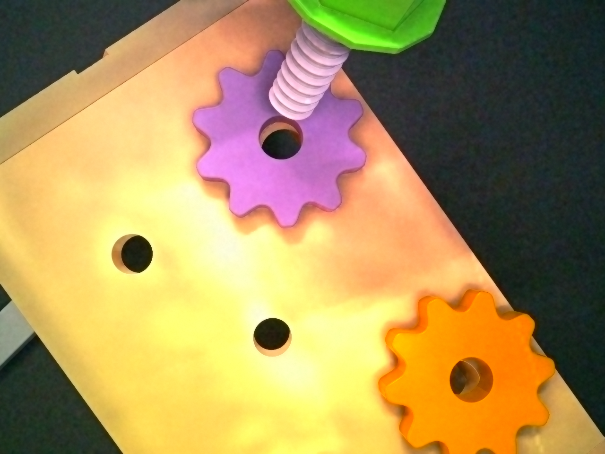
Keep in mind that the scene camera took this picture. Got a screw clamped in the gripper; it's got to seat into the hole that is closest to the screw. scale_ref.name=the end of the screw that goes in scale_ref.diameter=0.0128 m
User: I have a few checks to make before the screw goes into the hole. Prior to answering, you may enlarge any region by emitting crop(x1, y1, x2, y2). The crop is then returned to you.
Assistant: crop(220, 0, 490, 270)
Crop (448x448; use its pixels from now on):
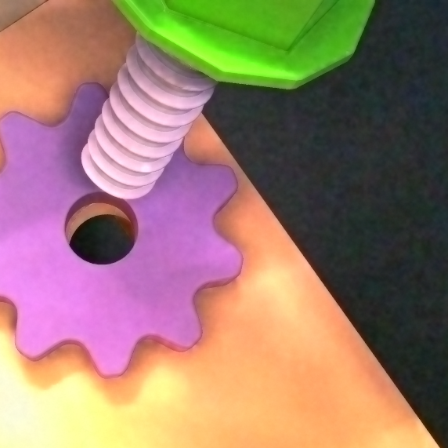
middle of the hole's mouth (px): x=101, y=228
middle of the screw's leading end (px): x=111, y=170
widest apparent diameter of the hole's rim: 74 px
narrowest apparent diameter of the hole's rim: 71 px
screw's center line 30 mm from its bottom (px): x=176, y=49
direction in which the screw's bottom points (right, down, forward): [-0.31, 0.31, 0.90]
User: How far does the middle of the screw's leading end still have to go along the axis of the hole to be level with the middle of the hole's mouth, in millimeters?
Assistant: Can't tell exactly when looking along the axis: probably 9 to 26 mm. A side view would settle it.
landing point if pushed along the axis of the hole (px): x=106, y=199
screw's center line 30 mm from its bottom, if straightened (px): x=123, y=104
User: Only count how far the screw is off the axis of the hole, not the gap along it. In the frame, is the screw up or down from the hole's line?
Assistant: It's up from the line in the frame.
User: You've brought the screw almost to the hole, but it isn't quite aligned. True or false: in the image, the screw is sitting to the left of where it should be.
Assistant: False
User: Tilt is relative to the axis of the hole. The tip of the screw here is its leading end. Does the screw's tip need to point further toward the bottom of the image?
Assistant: No
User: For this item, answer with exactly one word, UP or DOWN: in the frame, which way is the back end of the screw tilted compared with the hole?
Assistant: UP
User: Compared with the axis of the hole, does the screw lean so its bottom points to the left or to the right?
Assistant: left
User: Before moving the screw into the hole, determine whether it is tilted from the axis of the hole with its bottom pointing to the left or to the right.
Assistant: left
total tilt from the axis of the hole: 20.9 deg
